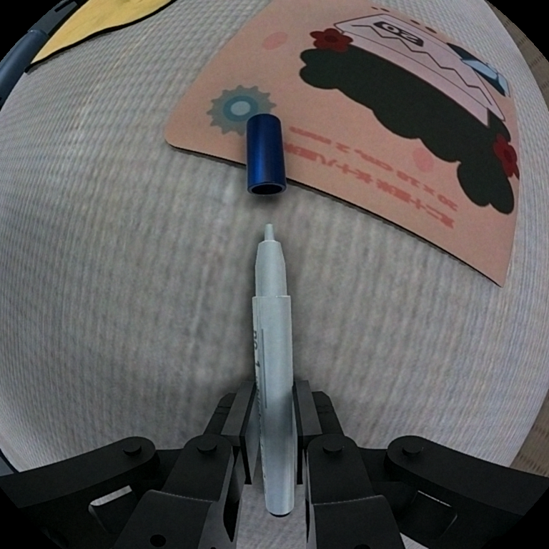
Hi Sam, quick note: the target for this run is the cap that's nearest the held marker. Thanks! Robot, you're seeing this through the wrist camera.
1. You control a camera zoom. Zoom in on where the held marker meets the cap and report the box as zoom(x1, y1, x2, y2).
zoom(170, 150, 350, 330)
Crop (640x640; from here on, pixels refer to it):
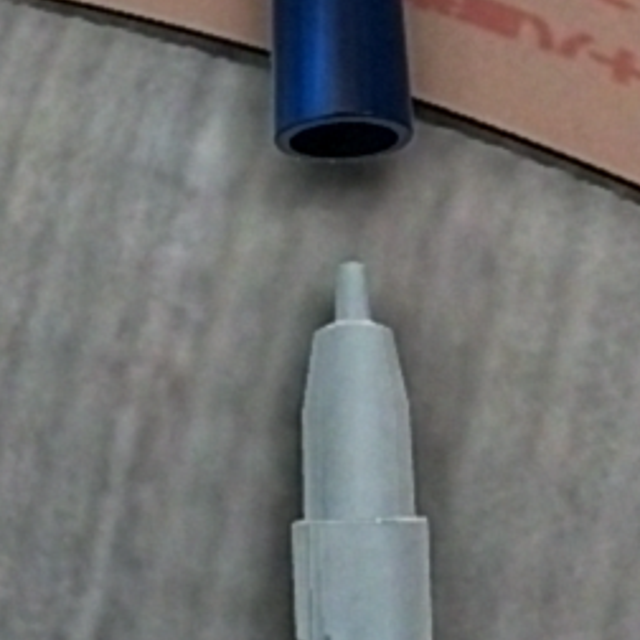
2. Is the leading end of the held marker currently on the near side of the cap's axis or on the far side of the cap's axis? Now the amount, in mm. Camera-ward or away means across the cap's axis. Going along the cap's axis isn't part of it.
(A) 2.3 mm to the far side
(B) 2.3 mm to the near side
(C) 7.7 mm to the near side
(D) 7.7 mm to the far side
A
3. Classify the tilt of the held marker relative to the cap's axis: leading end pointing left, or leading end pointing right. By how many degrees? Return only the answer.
1 degree right
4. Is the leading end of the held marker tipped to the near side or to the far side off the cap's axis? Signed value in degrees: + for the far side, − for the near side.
5
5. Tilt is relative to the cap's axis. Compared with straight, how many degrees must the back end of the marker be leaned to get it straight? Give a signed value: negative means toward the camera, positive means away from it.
+5°
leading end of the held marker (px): (351, 266)
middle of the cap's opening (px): (343, 141)
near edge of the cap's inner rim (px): (342, 121)
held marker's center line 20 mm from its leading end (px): (357, 457)
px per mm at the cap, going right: 9.6
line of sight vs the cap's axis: 70 degrees
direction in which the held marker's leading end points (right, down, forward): [-0.04, -1.00, 0.07]
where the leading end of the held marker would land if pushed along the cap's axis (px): (344, 148)
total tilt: 5 degrees
